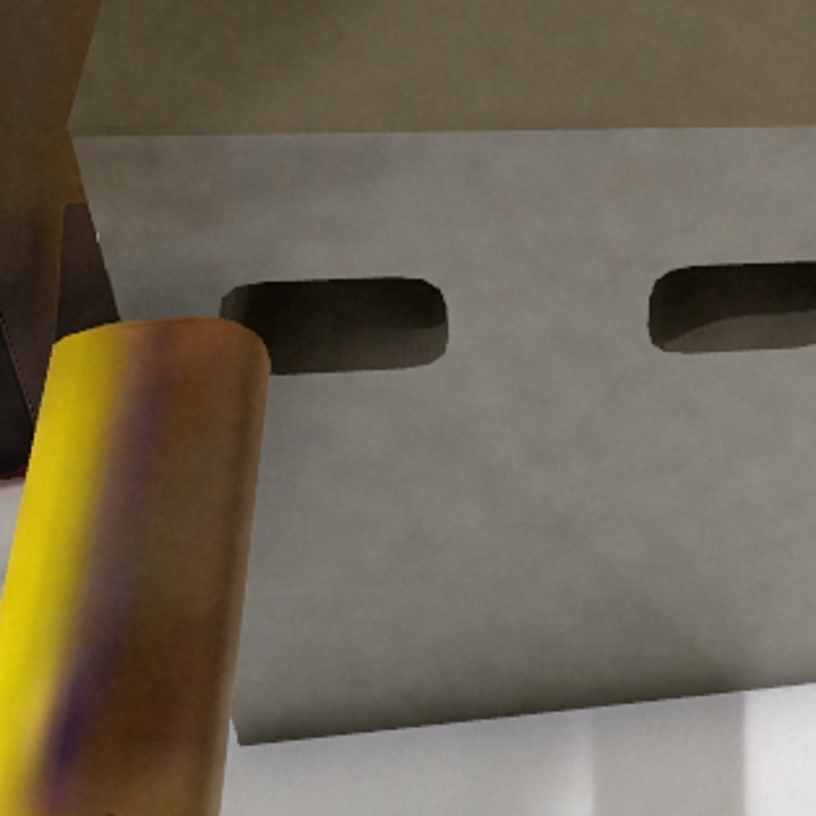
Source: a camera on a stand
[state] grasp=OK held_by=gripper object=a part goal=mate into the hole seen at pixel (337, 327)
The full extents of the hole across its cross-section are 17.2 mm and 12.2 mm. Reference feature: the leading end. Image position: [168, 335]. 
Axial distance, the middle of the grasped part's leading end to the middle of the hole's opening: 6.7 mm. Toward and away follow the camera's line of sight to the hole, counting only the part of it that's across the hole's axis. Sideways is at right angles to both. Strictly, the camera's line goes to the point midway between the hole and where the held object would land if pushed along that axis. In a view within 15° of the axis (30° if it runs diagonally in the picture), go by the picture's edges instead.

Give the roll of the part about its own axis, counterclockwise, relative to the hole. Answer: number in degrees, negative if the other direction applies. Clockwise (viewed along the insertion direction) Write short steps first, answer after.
Across its leading end, its midline runs from [72, 341] to [262, 329]
Matched to the hole, that would run from [71, 339] to [263, 331]
So it's rolled about 3° counterclockwise
So: 3
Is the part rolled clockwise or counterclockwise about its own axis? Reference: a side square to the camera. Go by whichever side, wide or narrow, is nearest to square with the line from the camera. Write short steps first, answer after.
Across its leading end, its midline runs from [72, 341] to [262, 329]
Square to the camera, that would run from [69, 329] to [263, 340]
So it's rolled about 16° counterclockwise
So: Counterclockwise
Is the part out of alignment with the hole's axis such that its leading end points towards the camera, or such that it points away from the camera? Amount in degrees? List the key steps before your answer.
Leading end at [168, 335]
30 mm back along its center line: [102, 756]
If it were straight, that would be at [90, 729]
The difference has a component of 32.1 px away from the camera
At about 7.62 px/mm, that's 32.1 / 7.62 = 4.2 mm
Its back end leans asin(4.2 / 30) = 8° that way, so its leading end points towards the camera
So: 8 deg towards
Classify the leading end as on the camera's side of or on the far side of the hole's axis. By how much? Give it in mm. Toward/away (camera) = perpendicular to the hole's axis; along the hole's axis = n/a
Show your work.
Leading end at [168, 335], hole at [337, 327]
Gap along the axis ≈ 6.7 mm
Pushed straight in, it lands at [182, 265]
Its miss has a component of 50.5 px towards the camera
Scale that way ≈ 8.06 px/mm
Offset = 50.5 / 8.06 = 6.3 mm
So: 6.3 mm to the camera's side
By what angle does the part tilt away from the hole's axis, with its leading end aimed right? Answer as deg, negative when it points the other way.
-1
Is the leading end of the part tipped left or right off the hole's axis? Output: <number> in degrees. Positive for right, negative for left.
-1
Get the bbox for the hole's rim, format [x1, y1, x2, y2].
[212, 274, 450, 377]
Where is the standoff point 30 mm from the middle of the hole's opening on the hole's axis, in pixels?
[300, 673]
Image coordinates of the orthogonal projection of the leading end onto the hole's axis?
[330, 394]
